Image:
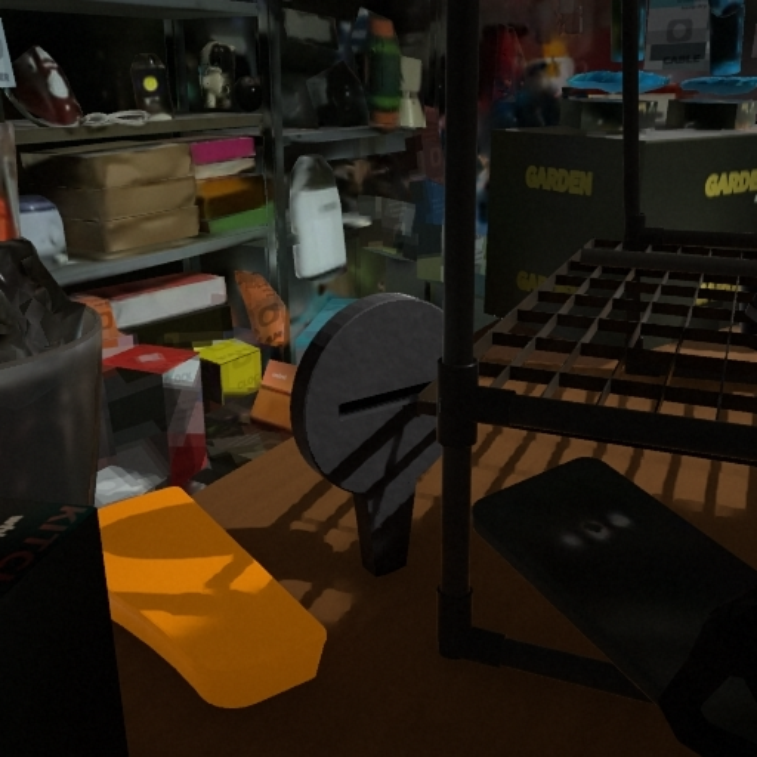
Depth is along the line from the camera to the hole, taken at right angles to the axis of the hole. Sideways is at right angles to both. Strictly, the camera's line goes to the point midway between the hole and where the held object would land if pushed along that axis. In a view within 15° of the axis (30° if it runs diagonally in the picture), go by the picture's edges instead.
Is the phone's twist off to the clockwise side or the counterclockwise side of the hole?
counterclockwise

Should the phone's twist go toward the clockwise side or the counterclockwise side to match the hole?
clockwise

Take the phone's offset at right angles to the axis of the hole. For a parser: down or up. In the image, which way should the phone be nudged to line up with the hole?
up

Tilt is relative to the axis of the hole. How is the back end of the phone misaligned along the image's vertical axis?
Tilted down

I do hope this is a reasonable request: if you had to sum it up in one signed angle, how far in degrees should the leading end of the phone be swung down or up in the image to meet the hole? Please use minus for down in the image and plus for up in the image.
-9.7°

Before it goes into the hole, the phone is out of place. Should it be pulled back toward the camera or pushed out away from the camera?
Pushed out
